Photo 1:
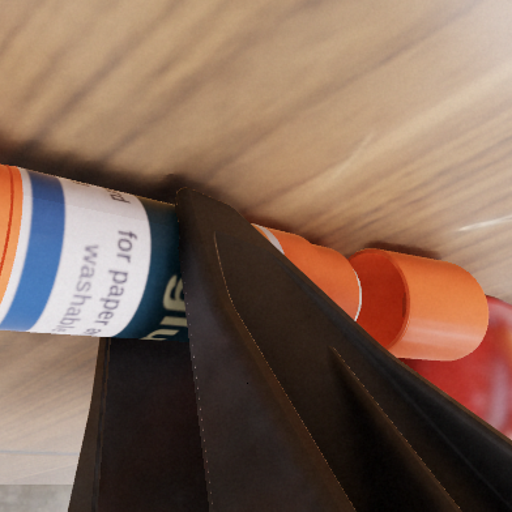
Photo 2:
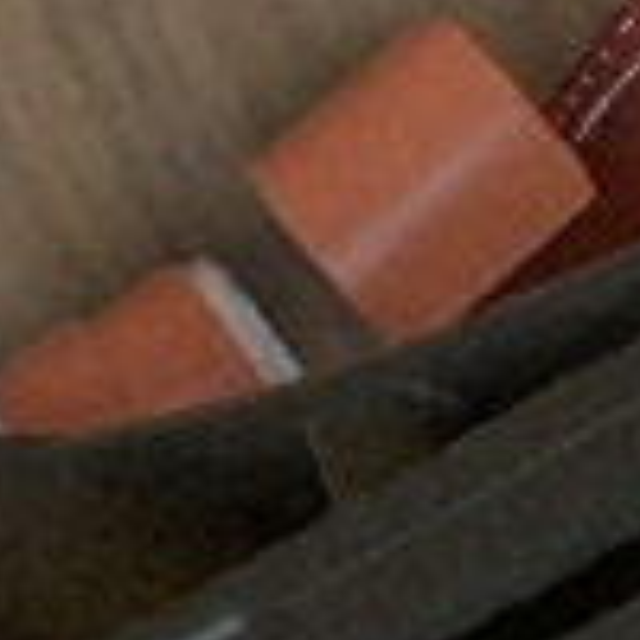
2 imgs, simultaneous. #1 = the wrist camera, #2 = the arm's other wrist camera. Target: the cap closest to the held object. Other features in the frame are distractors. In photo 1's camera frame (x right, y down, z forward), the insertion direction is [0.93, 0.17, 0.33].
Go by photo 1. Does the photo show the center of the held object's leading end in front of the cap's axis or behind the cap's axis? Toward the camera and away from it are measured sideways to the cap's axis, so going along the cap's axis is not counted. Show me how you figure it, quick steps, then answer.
Photo 1: leading end at (326,295), cap at (366,300)
Photo 2: leading end at (263,330), cap at (325,262)
Let g be the gap along the axis, d the offset away from photo 1's camera, and s the offset downward in photo 1
s ≈ 0.2 mm
In photo 1 it looks 9.1 mm out along the axis: 0.72 g + 0.7 d = 9.1
In photo 2 it looks 9.8 mm out along the axis: 1.0 g - 0.06 d + 0.02 s = 9.8
Solving: g = 10.0 mm, d = 2.8 mm
Final answer: behind
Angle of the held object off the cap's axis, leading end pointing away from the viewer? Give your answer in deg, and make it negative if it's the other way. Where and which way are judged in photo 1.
11
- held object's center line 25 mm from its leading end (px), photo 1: (251,284)
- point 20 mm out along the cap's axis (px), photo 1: (300,291)
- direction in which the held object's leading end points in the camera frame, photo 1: [0.84, 0.21, 0.50]
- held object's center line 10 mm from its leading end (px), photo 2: (187,386)
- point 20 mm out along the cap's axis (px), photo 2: (183,386)
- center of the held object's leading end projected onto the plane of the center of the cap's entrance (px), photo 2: (333,269)
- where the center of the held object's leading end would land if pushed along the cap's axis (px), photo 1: (358,300)
